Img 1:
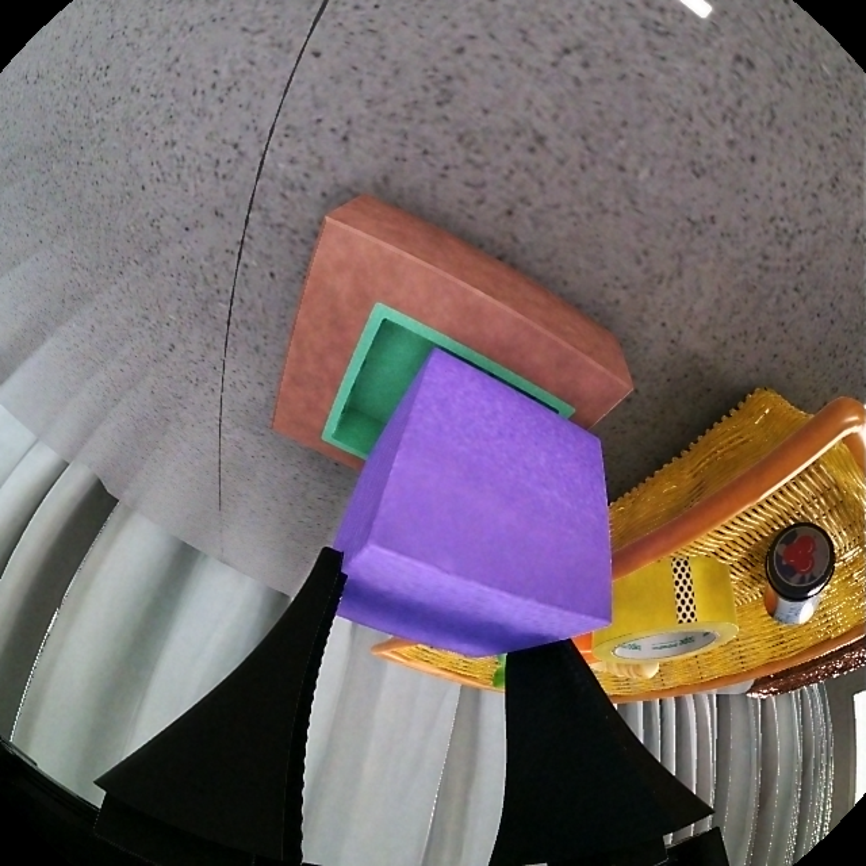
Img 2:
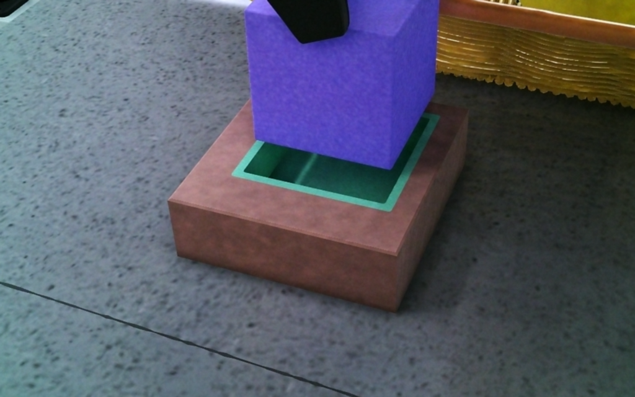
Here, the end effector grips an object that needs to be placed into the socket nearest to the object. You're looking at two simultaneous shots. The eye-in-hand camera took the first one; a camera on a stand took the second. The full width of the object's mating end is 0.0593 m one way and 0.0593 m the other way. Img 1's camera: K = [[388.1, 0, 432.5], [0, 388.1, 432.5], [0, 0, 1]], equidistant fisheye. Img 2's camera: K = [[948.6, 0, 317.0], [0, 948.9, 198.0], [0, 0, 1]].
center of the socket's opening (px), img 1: [433, 425]
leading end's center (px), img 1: [474, 449]
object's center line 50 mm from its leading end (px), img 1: [449, 590]
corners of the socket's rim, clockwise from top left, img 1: [383, 316], [560, 411], [466, 499], [331, 437]
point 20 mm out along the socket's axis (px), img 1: [420, 471]
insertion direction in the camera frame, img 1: [0.20, -0.70, 0.68]
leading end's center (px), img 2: [347, 116]
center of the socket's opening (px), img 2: [339, 144]
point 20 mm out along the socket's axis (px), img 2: [338, 103]
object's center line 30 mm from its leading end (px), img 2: [346, 54]
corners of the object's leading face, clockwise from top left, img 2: [309, 68], [435, 92], [391, 171], [253, 140]
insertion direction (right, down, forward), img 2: [0.04, 0.77, 0.64]
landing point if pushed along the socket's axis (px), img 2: [347, 123]
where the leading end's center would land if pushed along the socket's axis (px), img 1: [475, 441]
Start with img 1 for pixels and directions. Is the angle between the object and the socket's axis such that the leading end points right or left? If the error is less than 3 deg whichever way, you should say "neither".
neither
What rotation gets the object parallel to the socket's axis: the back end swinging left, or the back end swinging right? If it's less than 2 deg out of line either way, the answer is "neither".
neither
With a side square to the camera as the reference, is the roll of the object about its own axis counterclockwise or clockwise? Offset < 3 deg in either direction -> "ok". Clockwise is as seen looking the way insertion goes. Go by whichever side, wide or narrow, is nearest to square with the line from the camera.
clockwise
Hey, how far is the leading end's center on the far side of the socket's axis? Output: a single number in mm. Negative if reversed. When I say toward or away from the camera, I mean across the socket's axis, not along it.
2.9
